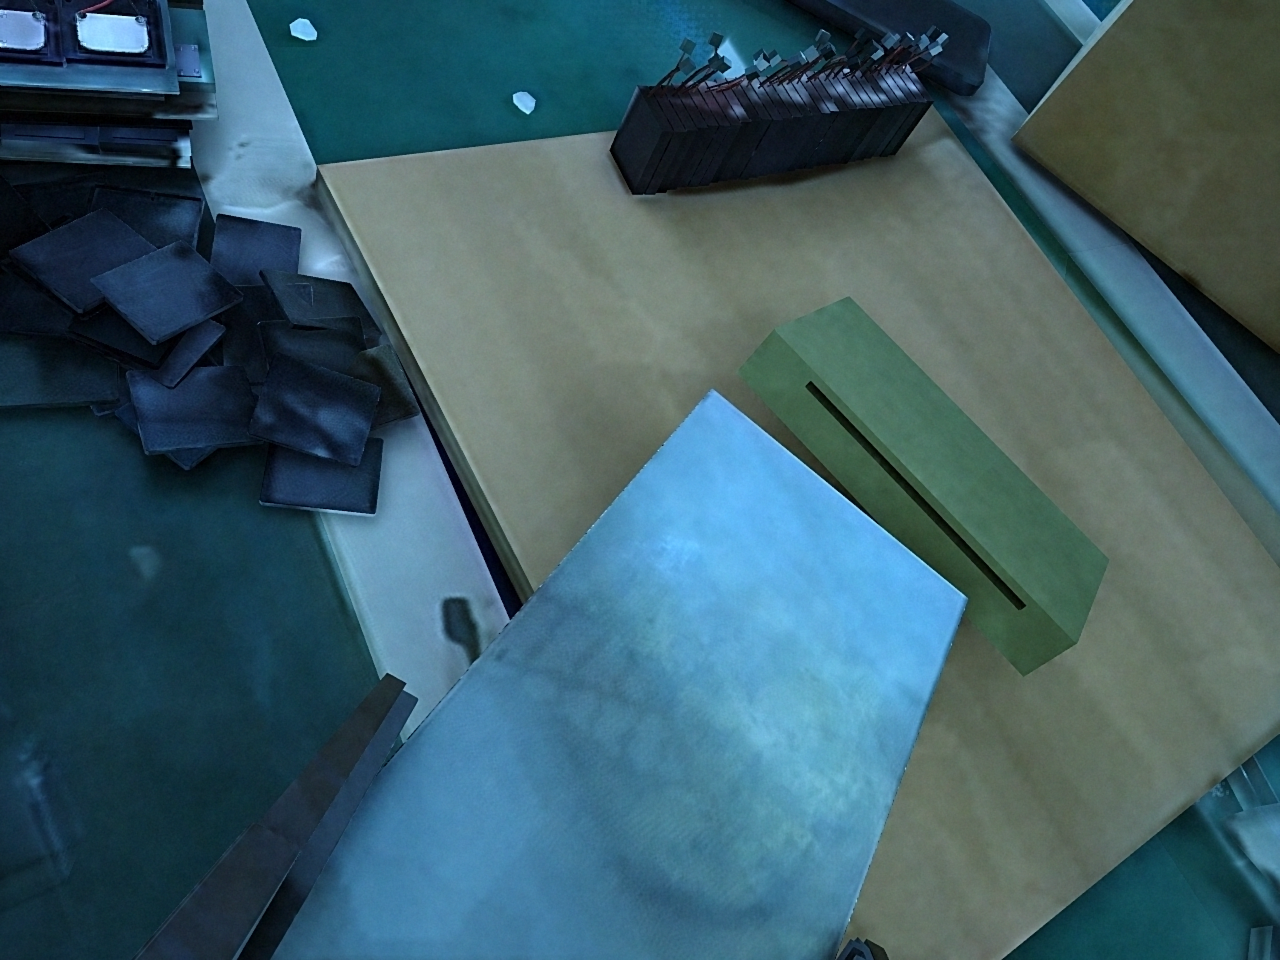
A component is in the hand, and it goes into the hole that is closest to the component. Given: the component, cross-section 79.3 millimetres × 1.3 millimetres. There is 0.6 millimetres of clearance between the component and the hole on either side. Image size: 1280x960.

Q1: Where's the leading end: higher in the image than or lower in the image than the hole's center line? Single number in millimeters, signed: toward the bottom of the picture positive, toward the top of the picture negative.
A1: -8

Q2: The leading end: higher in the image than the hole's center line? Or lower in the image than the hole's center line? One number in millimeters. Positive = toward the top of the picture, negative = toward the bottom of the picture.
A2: 8

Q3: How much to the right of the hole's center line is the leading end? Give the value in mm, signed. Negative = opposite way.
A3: -9
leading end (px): (838, 494)
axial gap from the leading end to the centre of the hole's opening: 31 mm

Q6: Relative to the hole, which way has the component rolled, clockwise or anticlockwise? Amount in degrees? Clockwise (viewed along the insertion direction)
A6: 1° anticlockwise
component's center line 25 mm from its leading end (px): (801, 557)
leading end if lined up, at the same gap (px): (872, 534)
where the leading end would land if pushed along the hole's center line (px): (881, 456)
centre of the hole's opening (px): (912, 493)

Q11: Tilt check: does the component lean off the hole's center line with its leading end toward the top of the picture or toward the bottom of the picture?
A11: up

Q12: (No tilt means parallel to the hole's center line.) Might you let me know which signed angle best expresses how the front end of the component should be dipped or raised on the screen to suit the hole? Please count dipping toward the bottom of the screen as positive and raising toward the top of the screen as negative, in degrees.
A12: +15°

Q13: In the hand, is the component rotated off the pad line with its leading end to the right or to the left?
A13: right

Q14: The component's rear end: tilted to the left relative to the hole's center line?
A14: no

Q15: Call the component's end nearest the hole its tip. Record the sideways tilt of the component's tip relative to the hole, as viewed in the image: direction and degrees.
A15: Left, 3°
